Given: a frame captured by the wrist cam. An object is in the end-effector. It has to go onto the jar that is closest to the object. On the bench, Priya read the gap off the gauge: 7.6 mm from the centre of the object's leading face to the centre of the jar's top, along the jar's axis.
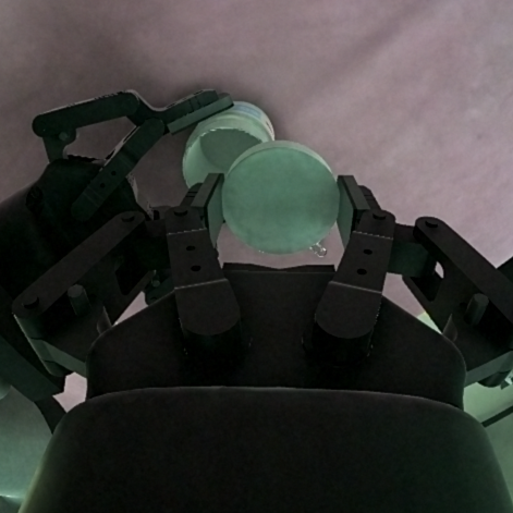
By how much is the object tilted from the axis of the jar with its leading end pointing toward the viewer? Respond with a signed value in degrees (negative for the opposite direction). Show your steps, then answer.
If it were straight, the object would be seen about 29° from end-on
It's seen about 25° from end-on
Its back end leans 29 - 25 = 4° toward the viewer, so its leading end points away from the viewer
Final answer: -4

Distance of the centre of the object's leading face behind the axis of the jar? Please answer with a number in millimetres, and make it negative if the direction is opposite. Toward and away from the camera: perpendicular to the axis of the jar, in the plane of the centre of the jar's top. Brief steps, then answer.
Leading end at (279, 193), jar at (226, 169)
Gap along the axis ≈ 7.6 mm
Pushed straight on, it lands at (279, 186)
Its miss has a component of 13.4 px away from the viewer
Scale that way ≈ 1.79 px/mm
Offset = 13.4 / 1.79 = 7.5 mm
Final answer: 7.5
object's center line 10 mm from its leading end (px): (279, 202)
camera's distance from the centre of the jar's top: 16.5 cm
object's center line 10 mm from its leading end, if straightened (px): (280, 204)
